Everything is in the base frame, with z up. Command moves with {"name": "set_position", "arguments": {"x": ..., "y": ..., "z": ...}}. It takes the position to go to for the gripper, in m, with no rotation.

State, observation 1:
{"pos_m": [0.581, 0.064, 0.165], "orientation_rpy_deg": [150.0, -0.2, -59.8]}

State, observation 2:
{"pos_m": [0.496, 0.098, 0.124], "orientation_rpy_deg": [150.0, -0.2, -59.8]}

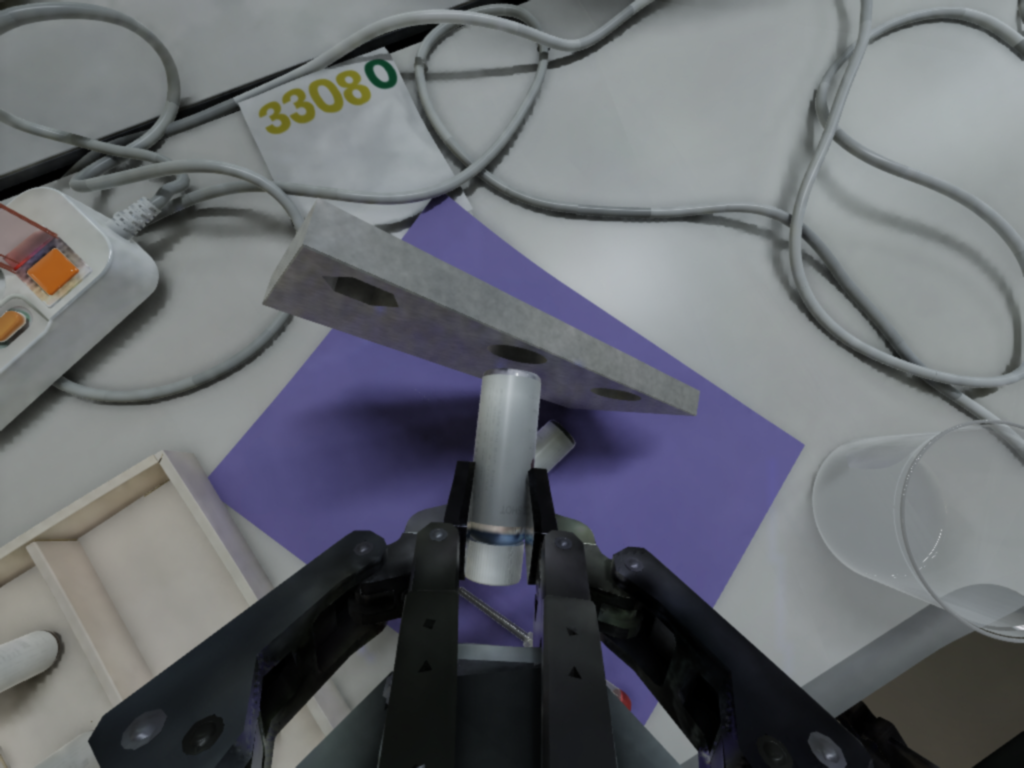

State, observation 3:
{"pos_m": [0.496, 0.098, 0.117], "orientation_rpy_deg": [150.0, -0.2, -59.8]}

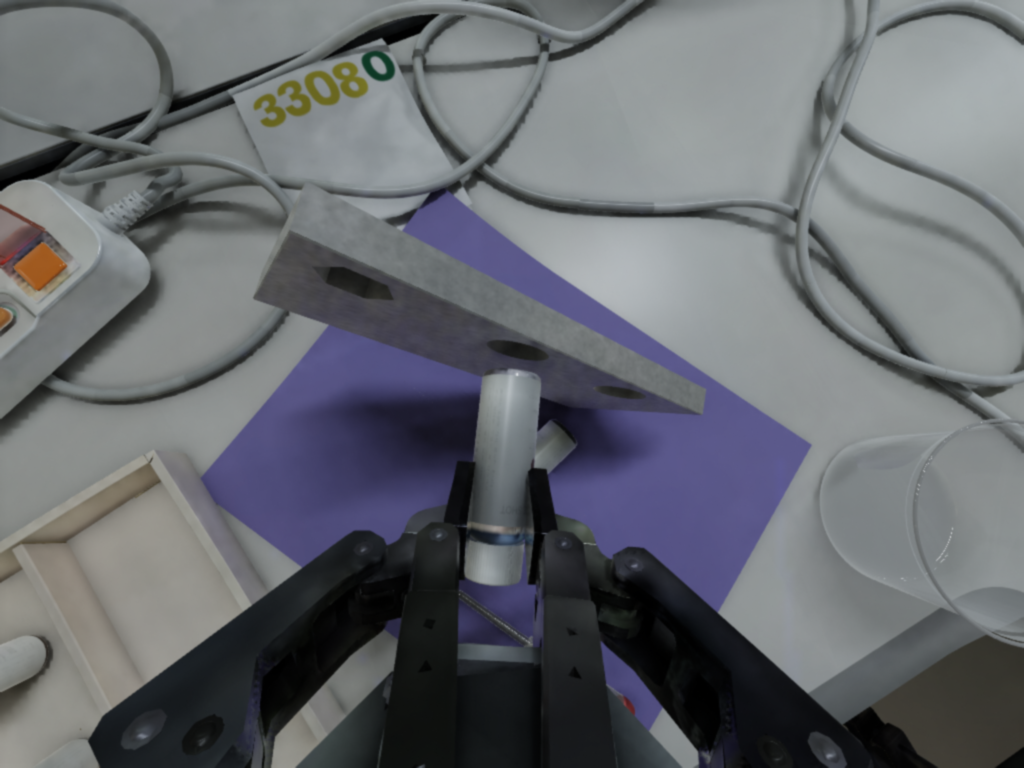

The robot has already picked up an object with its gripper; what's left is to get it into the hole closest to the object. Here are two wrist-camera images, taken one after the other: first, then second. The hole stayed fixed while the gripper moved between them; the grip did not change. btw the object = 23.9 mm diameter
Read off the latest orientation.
[150.0, -0.2, -59.8]
